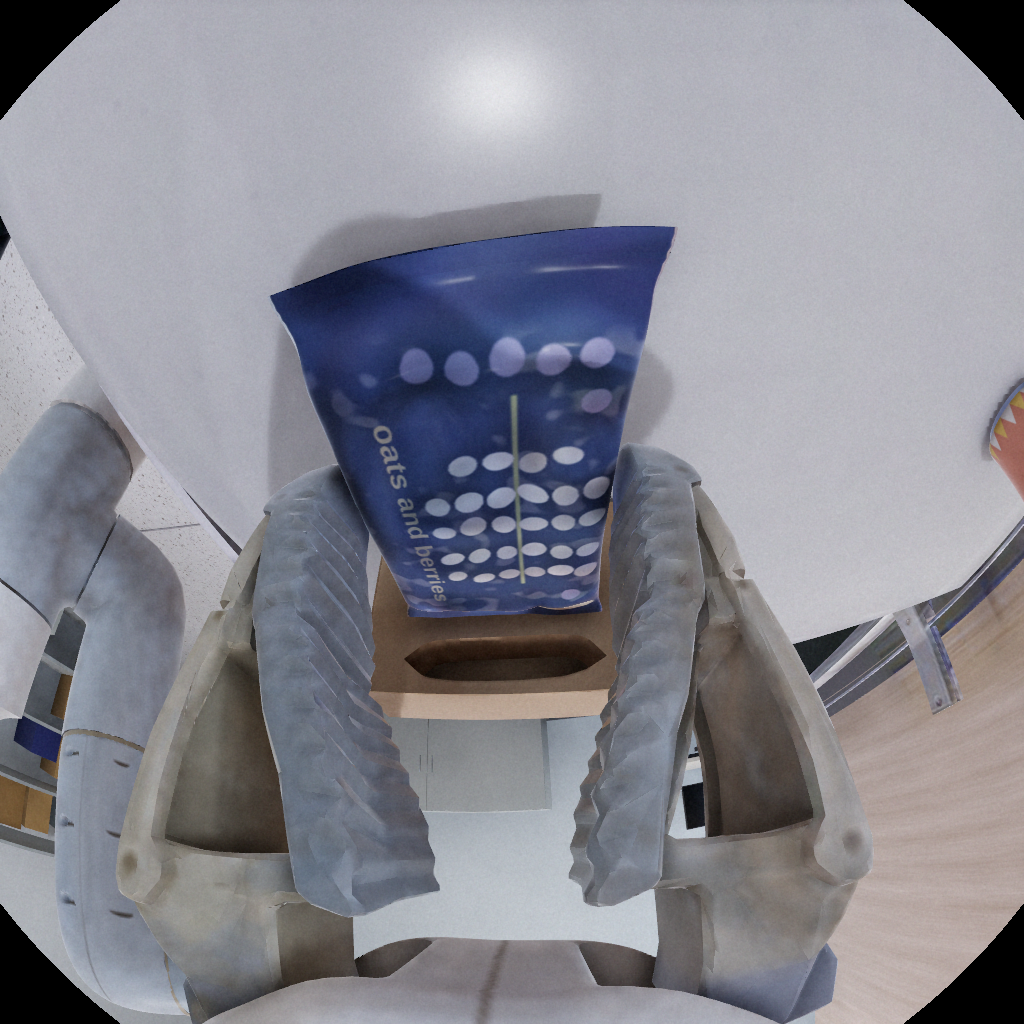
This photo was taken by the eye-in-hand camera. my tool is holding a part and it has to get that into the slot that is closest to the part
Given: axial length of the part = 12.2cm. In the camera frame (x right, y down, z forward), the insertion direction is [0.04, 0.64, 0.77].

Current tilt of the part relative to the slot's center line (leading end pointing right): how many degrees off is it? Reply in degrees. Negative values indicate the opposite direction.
1

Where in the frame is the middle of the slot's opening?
x=504, y=658

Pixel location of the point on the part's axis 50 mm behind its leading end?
x=490, y=528

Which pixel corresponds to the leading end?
x=503, y=616

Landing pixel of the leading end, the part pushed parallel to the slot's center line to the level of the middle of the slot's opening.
x=504, y=618

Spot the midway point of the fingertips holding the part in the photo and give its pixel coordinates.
x=485, y=472

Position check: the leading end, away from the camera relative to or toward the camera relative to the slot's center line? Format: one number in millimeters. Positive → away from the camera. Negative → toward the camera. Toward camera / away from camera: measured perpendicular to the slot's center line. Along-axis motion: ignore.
15

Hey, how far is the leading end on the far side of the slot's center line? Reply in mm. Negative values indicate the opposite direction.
15
